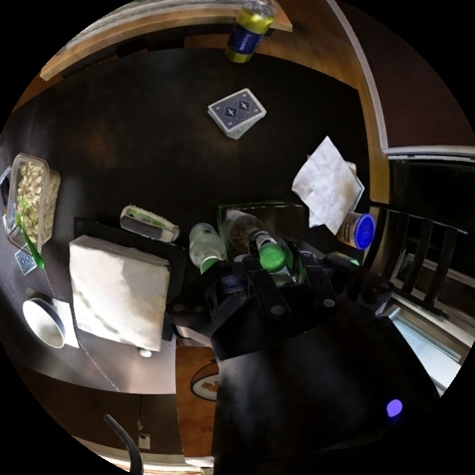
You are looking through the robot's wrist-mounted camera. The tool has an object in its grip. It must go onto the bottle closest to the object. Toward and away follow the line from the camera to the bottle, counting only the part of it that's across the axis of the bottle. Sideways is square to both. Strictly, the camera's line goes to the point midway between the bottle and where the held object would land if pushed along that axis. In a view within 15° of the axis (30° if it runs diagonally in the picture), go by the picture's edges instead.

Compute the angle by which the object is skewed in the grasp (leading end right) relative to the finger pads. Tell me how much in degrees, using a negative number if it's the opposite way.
0
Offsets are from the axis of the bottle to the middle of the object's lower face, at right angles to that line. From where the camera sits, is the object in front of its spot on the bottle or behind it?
behind
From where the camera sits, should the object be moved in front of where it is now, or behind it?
in front
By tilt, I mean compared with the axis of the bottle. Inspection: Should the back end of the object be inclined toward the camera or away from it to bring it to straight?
The back end should be inclined 13° away from the camera.
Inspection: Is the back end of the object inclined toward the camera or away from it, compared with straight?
The back end is inclined 13° toward the camera.
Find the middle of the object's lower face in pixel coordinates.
[269, 255]
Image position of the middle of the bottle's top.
[268, 247]
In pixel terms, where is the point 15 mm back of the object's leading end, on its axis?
[272, 260]
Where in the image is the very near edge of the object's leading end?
[259, 247]
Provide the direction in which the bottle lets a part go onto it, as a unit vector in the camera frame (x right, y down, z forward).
[-0.25, -0.24, 0.94]
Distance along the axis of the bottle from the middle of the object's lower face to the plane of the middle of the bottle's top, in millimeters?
5.6 mm
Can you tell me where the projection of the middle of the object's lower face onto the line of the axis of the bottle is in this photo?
[270, 249]
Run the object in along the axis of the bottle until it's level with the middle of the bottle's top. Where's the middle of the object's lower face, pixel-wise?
[267, 253]
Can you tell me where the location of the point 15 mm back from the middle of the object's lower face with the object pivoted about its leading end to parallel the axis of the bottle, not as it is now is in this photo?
[276, 261]
